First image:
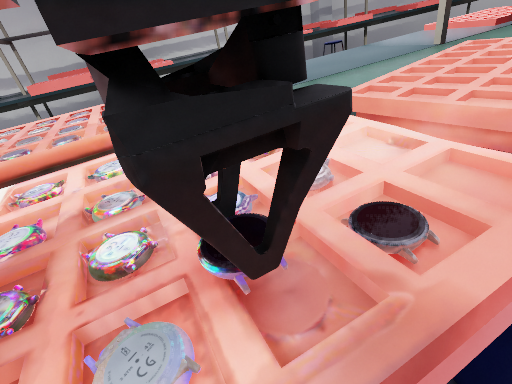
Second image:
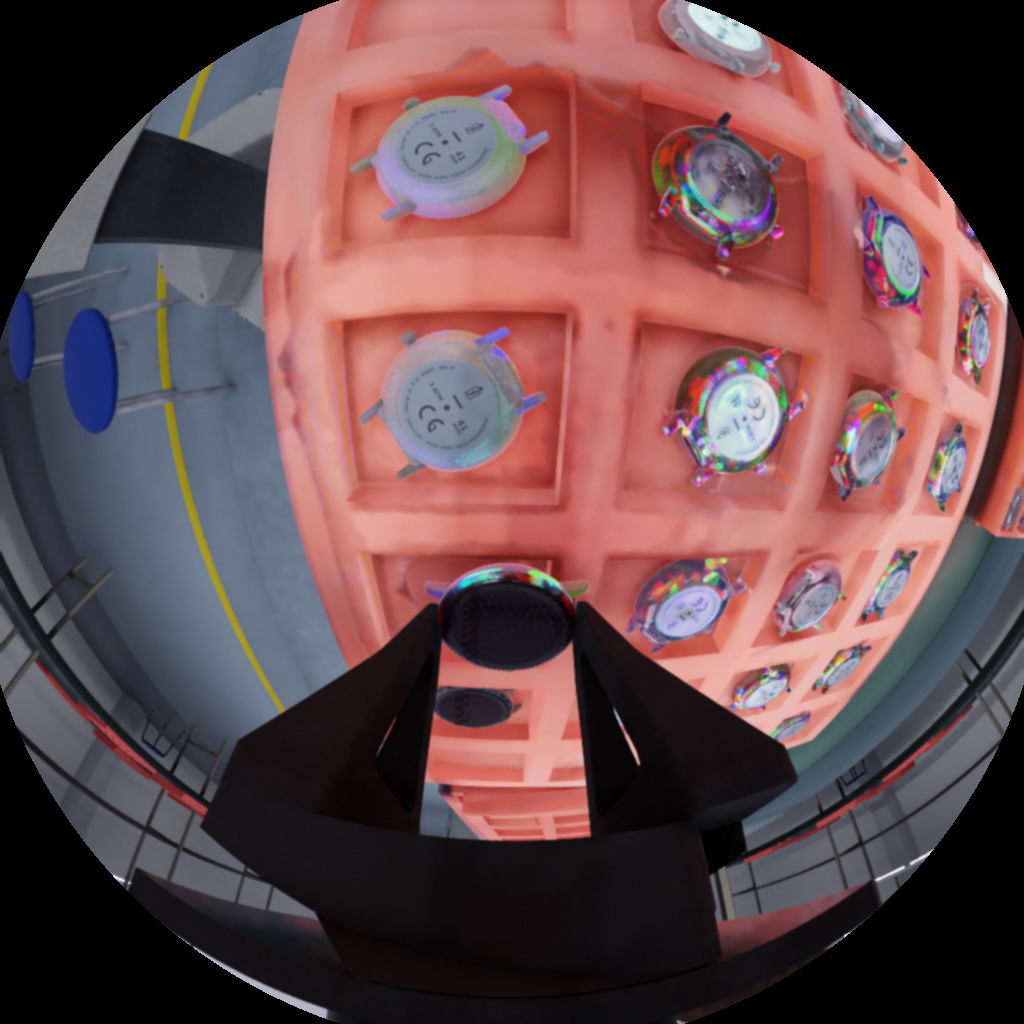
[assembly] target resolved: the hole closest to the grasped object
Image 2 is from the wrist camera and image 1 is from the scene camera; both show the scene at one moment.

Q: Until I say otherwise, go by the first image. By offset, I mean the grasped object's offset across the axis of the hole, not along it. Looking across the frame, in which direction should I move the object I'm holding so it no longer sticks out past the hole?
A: To the right.
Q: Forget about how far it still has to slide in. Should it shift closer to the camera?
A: Yes
